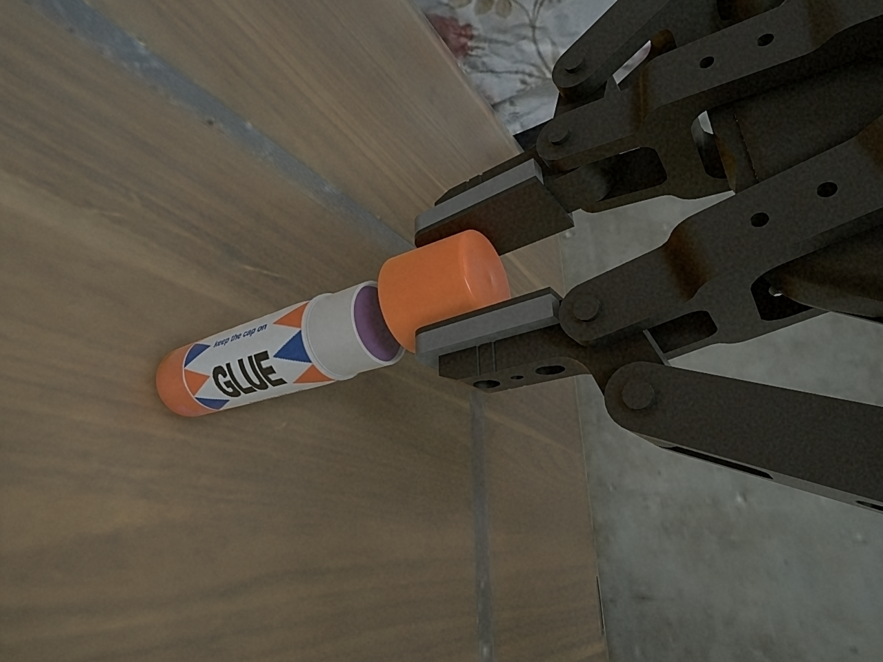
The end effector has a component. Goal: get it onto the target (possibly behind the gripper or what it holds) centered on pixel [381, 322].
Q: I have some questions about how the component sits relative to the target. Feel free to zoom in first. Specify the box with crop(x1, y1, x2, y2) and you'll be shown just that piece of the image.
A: crop(270, 170, 540, 440)
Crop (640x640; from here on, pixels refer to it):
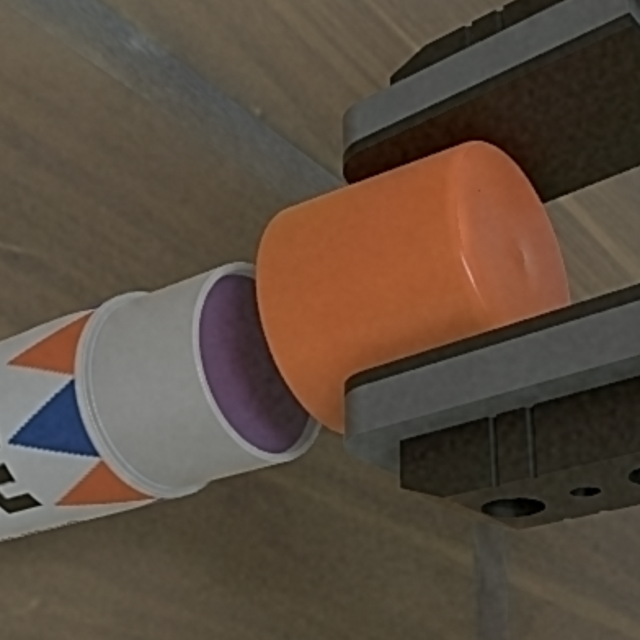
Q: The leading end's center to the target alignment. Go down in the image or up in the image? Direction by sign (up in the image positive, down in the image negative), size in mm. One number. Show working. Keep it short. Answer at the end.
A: Leading end at (329, 320), target at (265, 360)
Gap along the axis ≈ 11.4 mm
Pushed straight on, it lands at (253, 344)
Its miss has a component of 18.5 px up in the image
Scale that way ≈ 8.32 px/mm
Offset = 18.5 / 8.32 = 2.2 mm
Final answer: -2.2
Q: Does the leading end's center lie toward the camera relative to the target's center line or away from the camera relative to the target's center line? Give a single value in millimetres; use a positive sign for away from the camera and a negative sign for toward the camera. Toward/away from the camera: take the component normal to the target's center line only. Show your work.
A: Leading end at (329, 320), target at (265, 360)
Gap along the axis ≈ 11.4 mm
Pushed straight on, it lands at (253, 344)
Its miss has a component of 5.8 px toward the camera
Scale that way ≈ 5.01 px/mm
Offset = 5.8 / 5.01 = 1.2 mm
Final answer: -1.2
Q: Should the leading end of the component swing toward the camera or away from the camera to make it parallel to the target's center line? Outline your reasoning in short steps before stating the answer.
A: Leading end at (329, 320)
20 mm back along its center line: (480, 270)
If it were straight, that would be at (478, 272)
The difference has a component of 2.8 px away from the camera
At about 4.09 px/mm, that's 2.8 / 4.09 = 0.7 mm
Its tail end leans asin(0.7 / 20) = 2° that way, so its leading end points toward the camera
Final answer: away
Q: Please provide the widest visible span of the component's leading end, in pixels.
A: 237 px
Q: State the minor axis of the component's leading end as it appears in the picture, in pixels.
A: 123 px
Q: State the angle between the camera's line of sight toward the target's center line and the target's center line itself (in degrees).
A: 53°
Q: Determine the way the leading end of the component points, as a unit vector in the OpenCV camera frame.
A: [-0.84, 0.24, 0.48]
